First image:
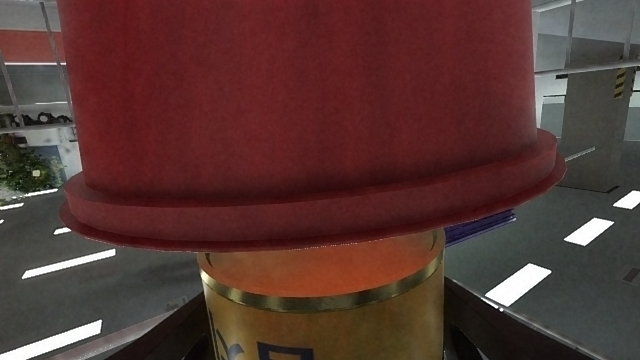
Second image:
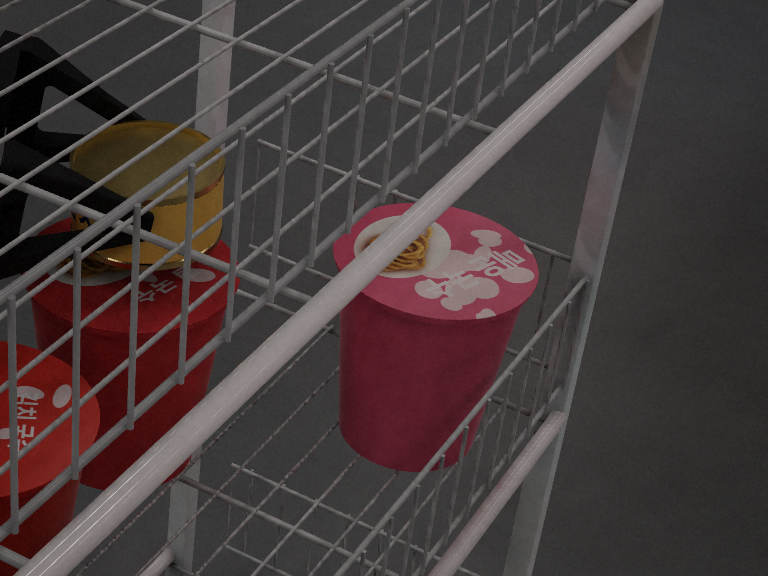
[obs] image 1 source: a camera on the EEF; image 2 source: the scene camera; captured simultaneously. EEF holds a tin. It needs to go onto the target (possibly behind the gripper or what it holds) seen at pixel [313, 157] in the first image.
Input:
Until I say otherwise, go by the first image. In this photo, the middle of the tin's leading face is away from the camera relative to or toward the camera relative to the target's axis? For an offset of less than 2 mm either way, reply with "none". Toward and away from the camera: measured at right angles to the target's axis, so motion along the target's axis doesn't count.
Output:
away

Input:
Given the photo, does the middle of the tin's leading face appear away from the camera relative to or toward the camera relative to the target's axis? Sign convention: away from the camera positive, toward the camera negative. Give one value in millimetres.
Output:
6.9

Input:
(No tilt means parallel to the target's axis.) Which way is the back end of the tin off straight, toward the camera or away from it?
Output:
Toward the camera, by 2°.

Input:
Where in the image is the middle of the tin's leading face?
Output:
[320, 227]

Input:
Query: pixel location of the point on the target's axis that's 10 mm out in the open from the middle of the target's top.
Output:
[316, 191]

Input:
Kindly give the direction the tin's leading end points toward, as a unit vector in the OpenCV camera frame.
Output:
[-0.08, -0.97, -0.21]

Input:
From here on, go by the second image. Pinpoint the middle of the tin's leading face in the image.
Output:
[146, 227]

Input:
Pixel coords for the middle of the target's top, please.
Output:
[131, 267]

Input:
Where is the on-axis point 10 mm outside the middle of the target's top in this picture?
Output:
[131, 250]

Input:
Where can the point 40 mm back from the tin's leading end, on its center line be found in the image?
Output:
[147, 158]

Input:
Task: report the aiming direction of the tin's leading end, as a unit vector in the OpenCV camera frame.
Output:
[-0.09, 0.81, 0.57]

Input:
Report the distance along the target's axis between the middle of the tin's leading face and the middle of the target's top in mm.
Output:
24.1 mm

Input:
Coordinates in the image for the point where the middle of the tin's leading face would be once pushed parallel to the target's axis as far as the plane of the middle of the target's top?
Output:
[145, 267]

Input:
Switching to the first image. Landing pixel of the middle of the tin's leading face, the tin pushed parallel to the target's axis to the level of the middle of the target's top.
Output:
[313, 153]

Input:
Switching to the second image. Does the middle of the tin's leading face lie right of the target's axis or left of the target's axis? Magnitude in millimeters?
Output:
right, 6.9 mm
